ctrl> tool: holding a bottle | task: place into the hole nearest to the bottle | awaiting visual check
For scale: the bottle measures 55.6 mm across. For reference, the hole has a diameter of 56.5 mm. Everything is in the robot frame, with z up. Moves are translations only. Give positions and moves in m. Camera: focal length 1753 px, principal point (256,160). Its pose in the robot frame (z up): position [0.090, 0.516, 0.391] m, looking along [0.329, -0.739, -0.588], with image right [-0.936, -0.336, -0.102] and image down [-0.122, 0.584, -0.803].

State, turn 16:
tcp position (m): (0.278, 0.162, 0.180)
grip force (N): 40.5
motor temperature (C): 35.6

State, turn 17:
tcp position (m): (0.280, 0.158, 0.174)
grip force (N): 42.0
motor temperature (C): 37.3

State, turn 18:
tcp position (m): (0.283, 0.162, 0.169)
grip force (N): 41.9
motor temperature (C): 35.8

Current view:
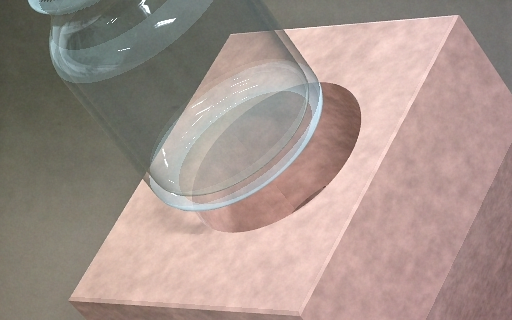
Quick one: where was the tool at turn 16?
(0.278, 0.162, 0.180)

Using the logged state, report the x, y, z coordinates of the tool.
(0.283, 0.162, 0.169)

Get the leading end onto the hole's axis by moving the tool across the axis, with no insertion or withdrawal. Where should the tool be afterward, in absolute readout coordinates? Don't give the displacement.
(0.283, 0.155, 0.171)

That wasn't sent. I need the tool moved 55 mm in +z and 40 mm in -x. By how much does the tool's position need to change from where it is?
(-0.040, 0.000, 0.055)
